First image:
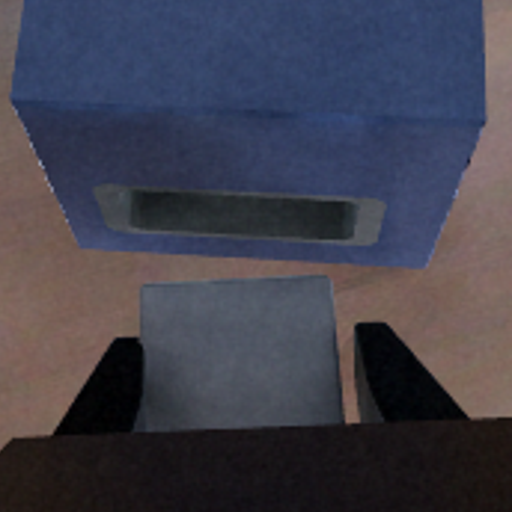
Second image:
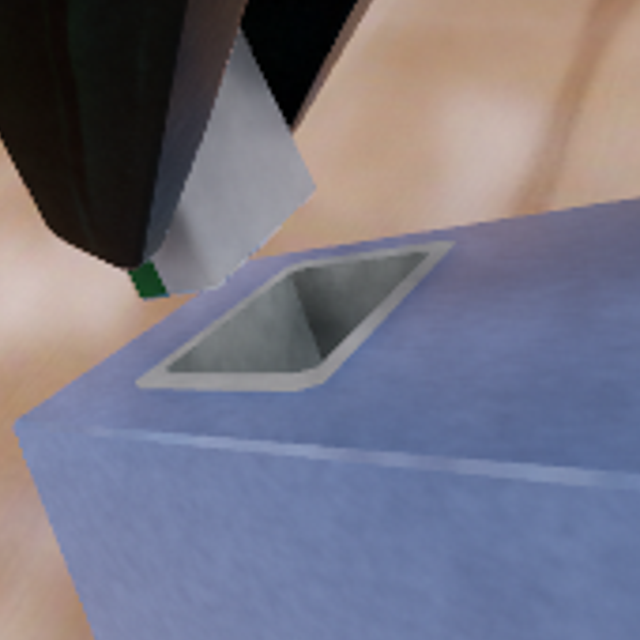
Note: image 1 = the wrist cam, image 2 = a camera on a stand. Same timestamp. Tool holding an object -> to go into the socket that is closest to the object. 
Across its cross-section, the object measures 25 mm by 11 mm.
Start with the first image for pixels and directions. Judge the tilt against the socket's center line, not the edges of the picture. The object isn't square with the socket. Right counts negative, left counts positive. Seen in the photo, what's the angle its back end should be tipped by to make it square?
7°

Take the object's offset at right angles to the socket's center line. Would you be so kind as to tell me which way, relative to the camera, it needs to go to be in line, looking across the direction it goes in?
Toward the camera

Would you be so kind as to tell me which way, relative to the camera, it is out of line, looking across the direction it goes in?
Away from the camera

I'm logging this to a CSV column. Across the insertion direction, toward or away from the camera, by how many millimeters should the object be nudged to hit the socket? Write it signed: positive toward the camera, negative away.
5.1
